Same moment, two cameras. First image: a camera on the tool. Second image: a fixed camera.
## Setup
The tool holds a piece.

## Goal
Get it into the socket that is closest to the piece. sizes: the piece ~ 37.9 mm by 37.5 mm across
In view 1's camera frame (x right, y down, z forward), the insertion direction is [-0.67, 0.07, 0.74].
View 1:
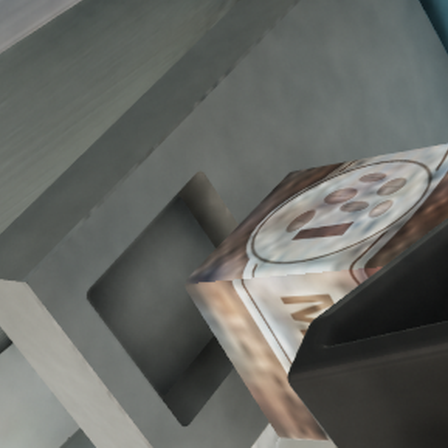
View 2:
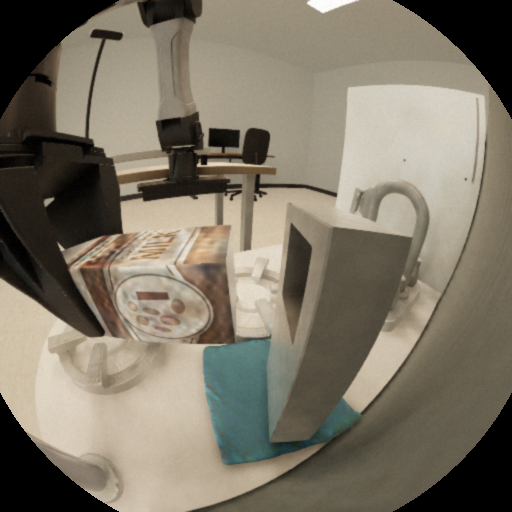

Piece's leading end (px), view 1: (287, 300)
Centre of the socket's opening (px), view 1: (193, 297)
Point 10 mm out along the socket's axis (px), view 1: (223, 300)
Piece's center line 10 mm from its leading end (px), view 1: (323, 298)
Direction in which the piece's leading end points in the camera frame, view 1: [-0.67, 0.18, 0.71]
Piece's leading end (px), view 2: (232, 280)
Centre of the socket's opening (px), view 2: (292, 277)
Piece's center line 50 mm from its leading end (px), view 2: (128, 283)
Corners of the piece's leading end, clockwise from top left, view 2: (231, 223), (236, 290), (236, 345), (225, 261)
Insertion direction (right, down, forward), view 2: [1.00, 0.06, 0.01]
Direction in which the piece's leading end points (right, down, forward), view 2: [1.00, -0.05, 0.05]
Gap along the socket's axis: 24.2 mm
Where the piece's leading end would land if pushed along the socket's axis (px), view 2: (290, 283)
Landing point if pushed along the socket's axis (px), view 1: (210, 292)
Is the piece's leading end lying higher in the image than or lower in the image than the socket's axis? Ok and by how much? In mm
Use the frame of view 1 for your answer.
Higher, 1.4 mm
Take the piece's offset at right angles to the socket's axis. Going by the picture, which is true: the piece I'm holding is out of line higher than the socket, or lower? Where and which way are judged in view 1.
higher
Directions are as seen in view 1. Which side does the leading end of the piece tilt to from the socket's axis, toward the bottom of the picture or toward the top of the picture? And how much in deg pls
Down, 6.7°
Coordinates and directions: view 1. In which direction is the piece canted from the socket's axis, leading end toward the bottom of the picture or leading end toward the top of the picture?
Down
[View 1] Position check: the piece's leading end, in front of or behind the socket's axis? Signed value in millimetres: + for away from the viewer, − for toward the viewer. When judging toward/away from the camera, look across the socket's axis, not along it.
+4.6
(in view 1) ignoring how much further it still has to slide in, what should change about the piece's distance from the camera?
make it closer
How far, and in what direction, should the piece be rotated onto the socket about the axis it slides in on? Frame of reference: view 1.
5.7 degrees counterclockwise
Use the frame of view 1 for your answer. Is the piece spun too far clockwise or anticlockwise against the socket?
clockwise
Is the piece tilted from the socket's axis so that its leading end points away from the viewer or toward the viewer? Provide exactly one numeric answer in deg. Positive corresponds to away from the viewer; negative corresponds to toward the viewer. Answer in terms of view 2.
+1.6
